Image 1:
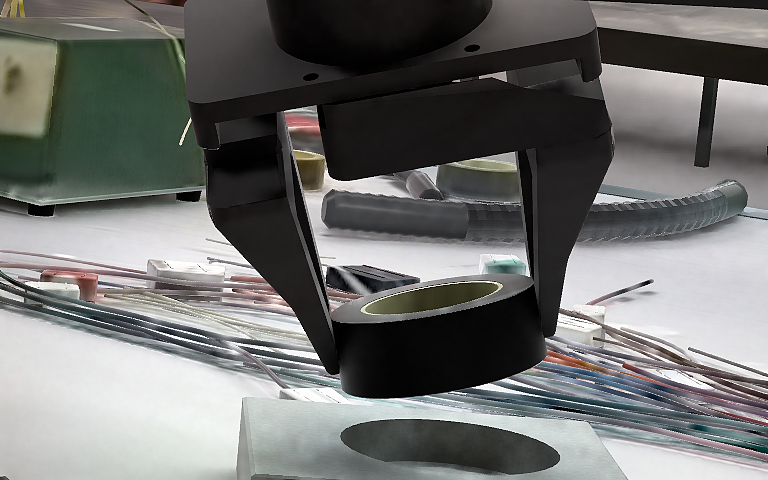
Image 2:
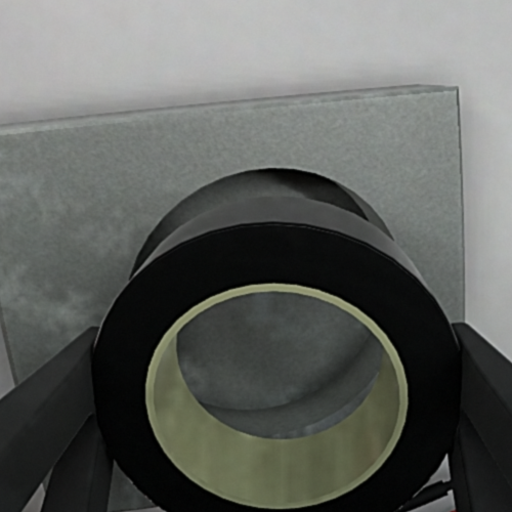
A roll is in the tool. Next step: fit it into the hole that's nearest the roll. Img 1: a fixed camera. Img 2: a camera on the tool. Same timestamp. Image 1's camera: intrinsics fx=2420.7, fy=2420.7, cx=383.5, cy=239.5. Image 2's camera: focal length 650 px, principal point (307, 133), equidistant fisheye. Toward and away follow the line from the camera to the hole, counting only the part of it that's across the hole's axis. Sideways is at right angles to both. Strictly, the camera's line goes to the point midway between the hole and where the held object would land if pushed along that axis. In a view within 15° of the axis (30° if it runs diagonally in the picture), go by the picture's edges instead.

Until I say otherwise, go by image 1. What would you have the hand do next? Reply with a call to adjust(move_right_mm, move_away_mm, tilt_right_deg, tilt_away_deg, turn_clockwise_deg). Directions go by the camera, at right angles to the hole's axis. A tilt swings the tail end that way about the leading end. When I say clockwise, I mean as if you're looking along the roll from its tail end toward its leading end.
adjust(3.6, 0.0, 15, 0, 0)
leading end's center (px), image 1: (444, 371)
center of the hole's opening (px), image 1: (450, 445)
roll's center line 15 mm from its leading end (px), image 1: (435, 318)
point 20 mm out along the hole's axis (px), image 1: (457, 375)
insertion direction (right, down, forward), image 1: [-0.09, 0.98, 0.15]
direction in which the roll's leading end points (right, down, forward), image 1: [0.17, 0.97, 0.14]
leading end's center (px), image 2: (279, 351)
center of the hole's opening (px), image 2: (271, 311)
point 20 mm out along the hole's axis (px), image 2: (297, 348)
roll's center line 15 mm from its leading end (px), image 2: (277, 389)
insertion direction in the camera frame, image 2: [-0.28, -0.09, 0.96]
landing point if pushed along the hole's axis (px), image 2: (255, 312)
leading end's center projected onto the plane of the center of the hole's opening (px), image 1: (437, 444)
